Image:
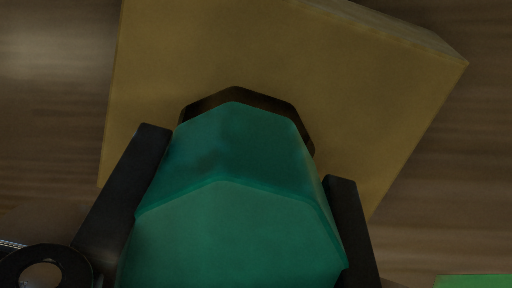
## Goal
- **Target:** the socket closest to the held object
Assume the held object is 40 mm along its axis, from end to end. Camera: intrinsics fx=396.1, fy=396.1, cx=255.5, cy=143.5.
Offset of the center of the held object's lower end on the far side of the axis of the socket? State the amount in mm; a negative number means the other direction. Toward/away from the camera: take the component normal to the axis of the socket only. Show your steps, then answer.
Leading end at (238, 171), socket at (241, 152)
Gap along the axis ≈ 9.0 mm
Pushed straight in, it lands at (241, 153)
Its miss has a component of 1.5 px further from the camera
Scale that way ≈ 2.97 px/mm
Offset = 1.5 / 2.97 = 0.5 mm
Answer: 0.5
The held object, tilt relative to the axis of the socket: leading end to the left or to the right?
left
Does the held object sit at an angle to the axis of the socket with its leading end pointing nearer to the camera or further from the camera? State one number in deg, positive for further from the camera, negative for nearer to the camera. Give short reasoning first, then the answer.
Leading end at (238, 171)
30 mm back along its center line: (233, 243)
If it were straight, that would be at (223, 258)
The difference has a component of 15.8 px nearer to the camera
At about 3.61 px/mm, that's 15.8 / 3.61 = 4.4 mm
Its tail end leans asin(4.4 / 30) = 8° that way, so its leading end points further from the camera
Answer: 8
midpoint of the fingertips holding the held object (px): (238, 180)
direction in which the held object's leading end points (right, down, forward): [-0.01, -0.40, 0.92]
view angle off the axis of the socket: 33°
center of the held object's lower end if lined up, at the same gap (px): (238, 170)
